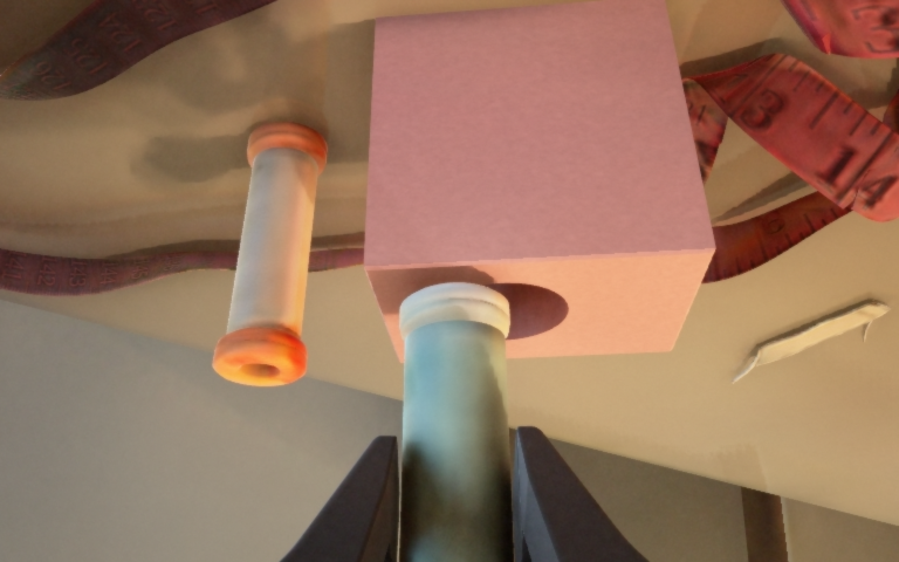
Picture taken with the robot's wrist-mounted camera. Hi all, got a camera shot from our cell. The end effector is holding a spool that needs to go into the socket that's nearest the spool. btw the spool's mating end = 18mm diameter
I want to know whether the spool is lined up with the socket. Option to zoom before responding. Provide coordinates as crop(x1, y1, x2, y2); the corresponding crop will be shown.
crop(200, 52, 710, 562)
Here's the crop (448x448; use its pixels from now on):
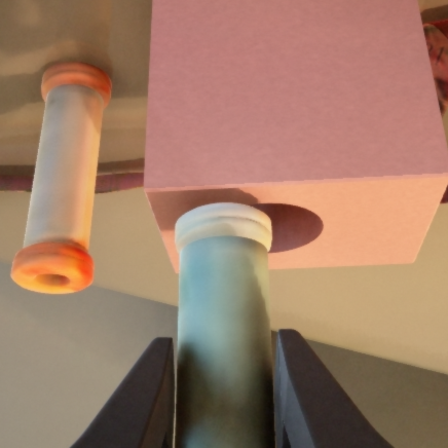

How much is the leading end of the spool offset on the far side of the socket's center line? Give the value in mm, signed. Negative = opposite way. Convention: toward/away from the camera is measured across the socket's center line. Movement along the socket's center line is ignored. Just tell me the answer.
-10

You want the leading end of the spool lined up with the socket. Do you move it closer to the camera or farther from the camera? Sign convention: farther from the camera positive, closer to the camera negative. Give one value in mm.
10

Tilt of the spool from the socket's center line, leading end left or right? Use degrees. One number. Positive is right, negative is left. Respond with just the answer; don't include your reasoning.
0

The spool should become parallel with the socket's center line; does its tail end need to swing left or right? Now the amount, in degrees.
0°

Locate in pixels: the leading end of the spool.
(223, 222)

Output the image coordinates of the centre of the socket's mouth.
(265, 230)

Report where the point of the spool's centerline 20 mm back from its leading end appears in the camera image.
(223, 324)

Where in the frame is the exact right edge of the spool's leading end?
(271, 220)

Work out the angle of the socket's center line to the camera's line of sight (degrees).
64

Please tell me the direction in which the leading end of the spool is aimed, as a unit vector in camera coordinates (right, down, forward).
[0.00, -0.88, 0.47]

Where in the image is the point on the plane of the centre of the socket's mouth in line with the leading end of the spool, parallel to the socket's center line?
(223, 208)
